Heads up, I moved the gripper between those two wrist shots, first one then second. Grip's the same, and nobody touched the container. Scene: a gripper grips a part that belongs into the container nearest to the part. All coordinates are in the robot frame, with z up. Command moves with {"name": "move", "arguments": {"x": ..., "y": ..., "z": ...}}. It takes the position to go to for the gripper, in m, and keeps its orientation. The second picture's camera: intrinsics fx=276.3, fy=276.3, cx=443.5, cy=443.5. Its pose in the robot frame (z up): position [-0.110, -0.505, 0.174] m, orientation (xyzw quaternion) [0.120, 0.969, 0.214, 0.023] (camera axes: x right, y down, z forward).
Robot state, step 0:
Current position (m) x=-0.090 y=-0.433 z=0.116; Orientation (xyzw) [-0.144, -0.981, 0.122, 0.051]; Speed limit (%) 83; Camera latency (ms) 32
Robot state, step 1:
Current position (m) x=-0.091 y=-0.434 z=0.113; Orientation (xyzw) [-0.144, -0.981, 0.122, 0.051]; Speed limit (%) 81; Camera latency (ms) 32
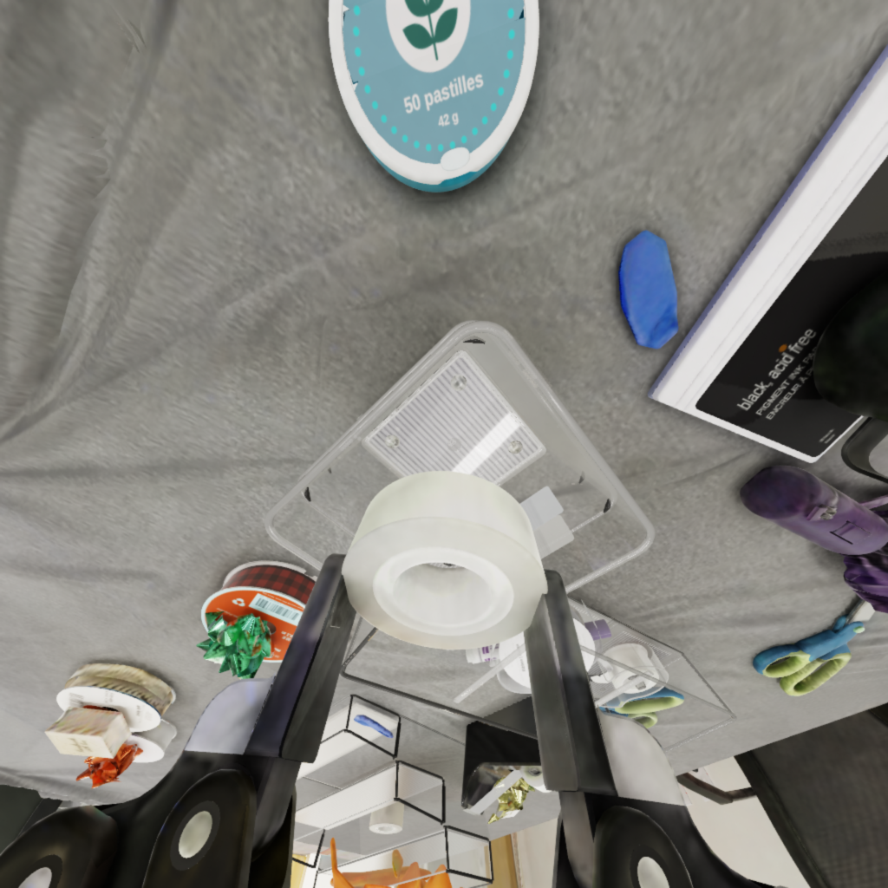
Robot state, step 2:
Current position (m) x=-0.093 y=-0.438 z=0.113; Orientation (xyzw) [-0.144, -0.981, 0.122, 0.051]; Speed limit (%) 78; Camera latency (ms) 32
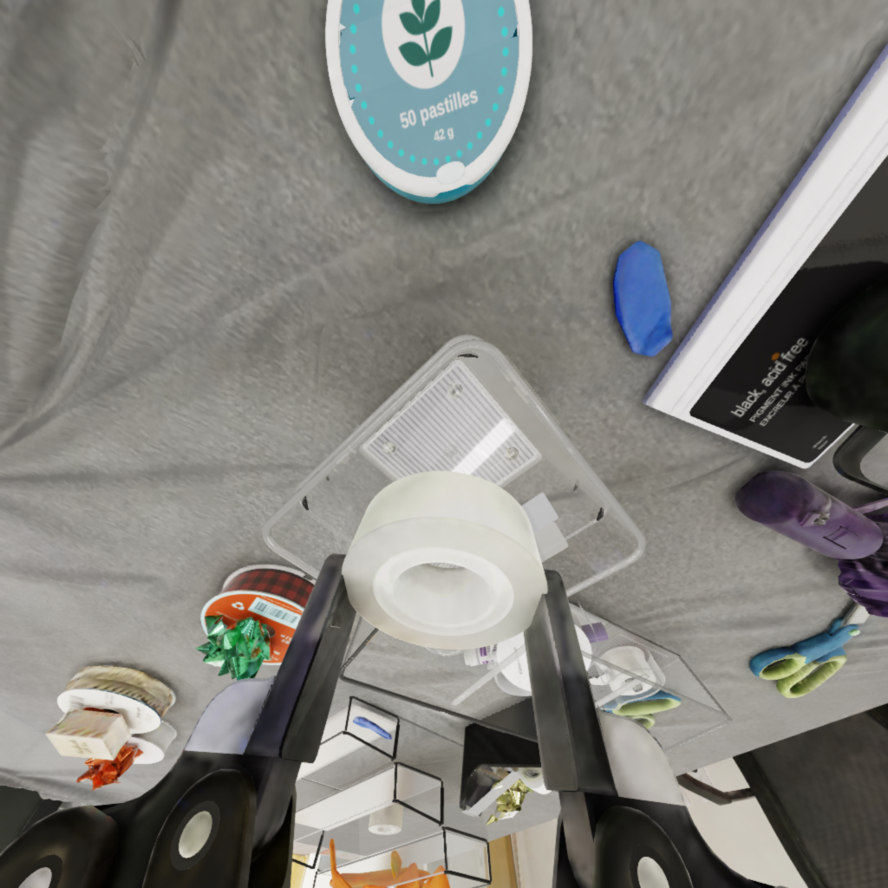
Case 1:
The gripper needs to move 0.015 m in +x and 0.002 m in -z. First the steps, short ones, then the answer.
Now at x=-0.093 y=-0.438 z=0.113
Move by x=0.015 y=0.000 z=-0.002
x: -0.093 + 0.015 = -0.078
y: -0.438 + 0.000 = -0.438
z: 0.113 - 0.002 = 0.111
=> {"name": "move", "arguments": {"x": -0.078, "y": -0.438, "z": 0.111}}
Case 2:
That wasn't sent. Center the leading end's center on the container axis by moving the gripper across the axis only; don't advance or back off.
{"name": "move", "arguments": {"x": -0.095, "y": -0.430, "z": 0.113}}
